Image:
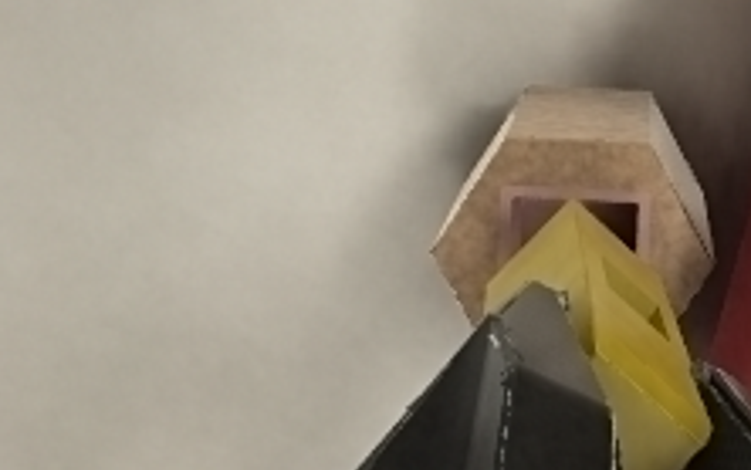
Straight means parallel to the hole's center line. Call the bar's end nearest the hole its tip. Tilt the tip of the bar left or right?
Right

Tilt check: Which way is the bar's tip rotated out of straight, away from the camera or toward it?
The tip is rotated 3° away from the camera.

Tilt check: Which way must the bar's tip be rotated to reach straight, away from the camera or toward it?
The tip must be rotated 3° toward the camera.

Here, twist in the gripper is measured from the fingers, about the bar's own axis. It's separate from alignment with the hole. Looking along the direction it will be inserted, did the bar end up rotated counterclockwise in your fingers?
No
